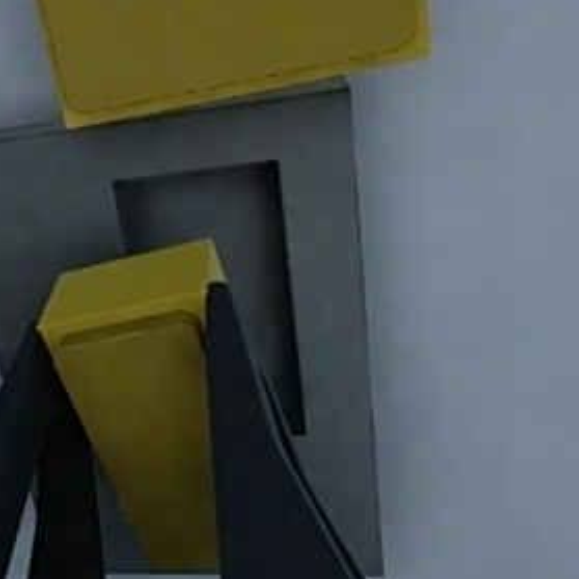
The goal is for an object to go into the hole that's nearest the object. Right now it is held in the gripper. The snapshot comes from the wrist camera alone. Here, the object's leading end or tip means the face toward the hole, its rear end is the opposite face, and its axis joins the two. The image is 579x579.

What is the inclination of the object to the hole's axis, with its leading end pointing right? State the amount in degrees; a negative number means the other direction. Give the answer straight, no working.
-3
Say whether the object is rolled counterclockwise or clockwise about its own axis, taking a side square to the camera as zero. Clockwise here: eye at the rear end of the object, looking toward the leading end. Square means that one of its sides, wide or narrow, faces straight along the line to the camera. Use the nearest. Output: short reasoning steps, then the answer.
Across its leading end, its midline runs from (113, 394) to (255, 368)
Square to the camera, that would run from (109, 371) to (256, 393)
So it's rolled about 23° counterclockwise
Answer: counterclockwise
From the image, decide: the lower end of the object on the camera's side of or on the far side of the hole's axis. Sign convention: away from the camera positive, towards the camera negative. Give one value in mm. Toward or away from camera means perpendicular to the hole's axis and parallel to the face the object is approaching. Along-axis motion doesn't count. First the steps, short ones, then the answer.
Leading end at (182, 382), hole at (213, 312)
Gap along the axis ≈ 19.2 mm
Pushed straight in, it lands at (191, 341)
Its miss has a component of 32.2 px away from the camera
Scale that way ≈ 3.81 px/mm
Offset = 32.2 / 3.81 = 8.5 mm
Answer: 8.5
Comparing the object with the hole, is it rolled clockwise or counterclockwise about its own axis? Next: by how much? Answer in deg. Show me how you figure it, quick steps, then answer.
Across its leading end, its midline runs from (113, 394) to (255, 368)
Matched to the hole, that would run from (110, 386) to (257, 377)
So it's rolled about 8° counterclockwise
Answer: counterclockwise, 8°
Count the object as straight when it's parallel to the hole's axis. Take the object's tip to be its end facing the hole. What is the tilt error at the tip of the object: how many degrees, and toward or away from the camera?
8° toward the camera
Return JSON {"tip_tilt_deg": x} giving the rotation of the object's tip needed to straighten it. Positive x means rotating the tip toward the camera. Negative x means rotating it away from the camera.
{"tip_tilt_deg": -8}
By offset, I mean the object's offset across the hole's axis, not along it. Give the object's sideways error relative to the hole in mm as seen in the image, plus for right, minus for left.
-3.7 mm
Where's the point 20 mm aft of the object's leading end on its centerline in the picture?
(173, 448)
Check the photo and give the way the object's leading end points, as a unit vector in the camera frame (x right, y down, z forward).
[0.16, -0.49, 0.86]
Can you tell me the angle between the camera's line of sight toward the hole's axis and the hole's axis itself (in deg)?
25°
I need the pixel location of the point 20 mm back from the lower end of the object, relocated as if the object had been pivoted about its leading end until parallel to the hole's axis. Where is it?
(170, 436)
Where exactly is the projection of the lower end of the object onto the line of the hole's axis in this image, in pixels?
(206, 351)
